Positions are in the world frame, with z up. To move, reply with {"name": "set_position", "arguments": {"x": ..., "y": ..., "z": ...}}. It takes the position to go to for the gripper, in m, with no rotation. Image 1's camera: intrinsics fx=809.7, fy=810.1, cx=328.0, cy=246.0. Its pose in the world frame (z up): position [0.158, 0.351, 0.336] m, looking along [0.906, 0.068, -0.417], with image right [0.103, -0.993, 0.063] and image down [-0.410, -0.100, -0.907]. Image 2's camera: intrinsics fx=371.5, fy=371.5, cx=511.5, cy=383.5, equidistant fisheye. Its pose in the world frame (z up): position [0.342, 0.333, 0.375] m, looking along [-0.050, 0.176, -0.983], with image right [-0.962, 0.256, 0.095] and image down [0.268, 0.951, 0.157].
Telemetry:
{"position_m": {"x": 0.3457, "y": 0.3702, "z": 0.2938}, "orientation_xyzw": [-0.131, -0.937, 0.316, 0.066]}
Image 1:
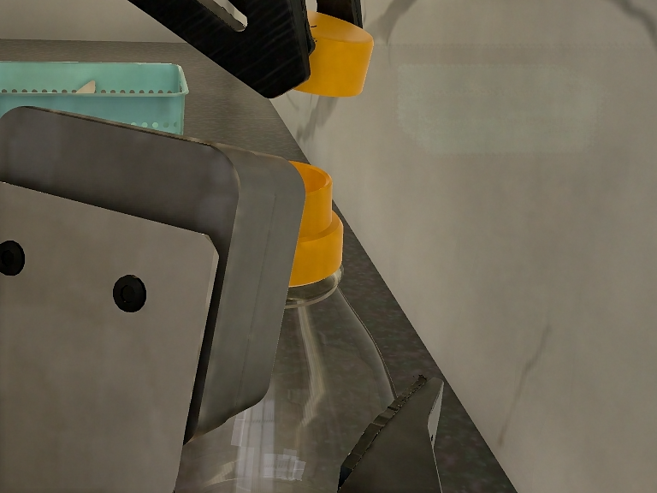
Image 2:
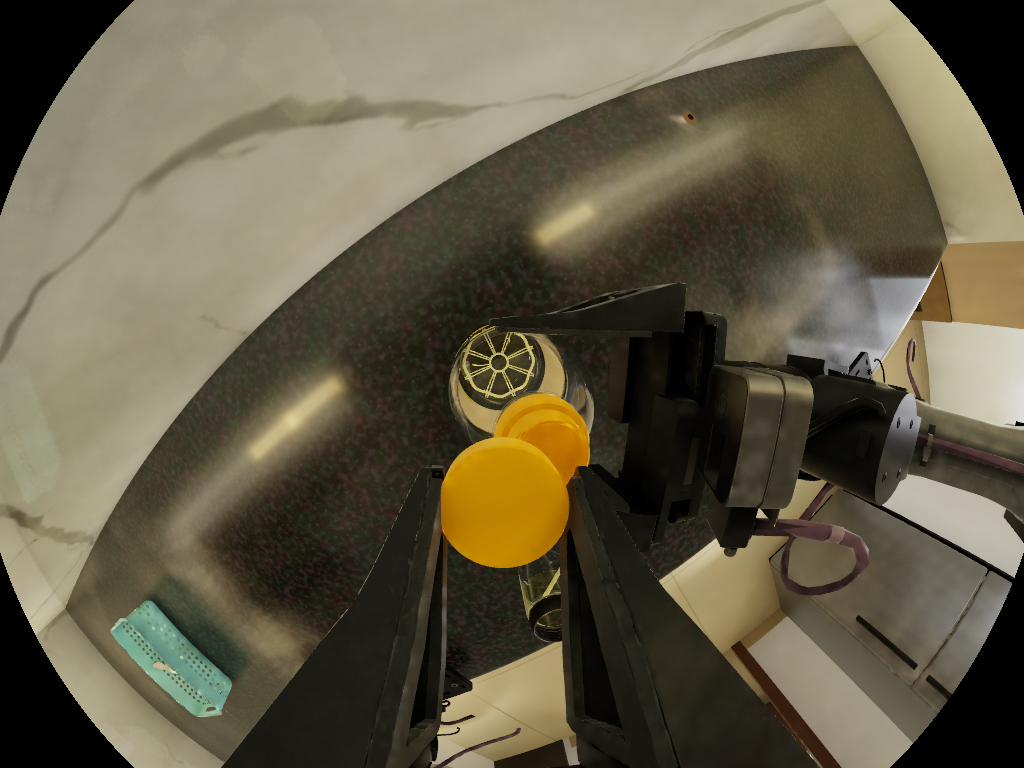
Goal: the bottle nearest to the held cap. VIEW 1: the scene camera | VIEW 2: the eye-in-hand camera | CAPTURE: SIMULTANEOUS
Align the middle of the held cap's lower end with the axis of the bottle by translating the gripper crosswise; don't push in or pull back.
{"name": "set_position", "arguments": {"x": 0.3299, "y": 0.3727, "z": 0.2938}}
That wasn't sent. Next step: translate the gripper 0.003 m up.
{"name": "set_position", "arguments": {"x": 0.3457, "y": 0.3702, "z": 0.2968}}
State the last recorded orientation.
[-0.131, -0.937, 0.316, 0.066]
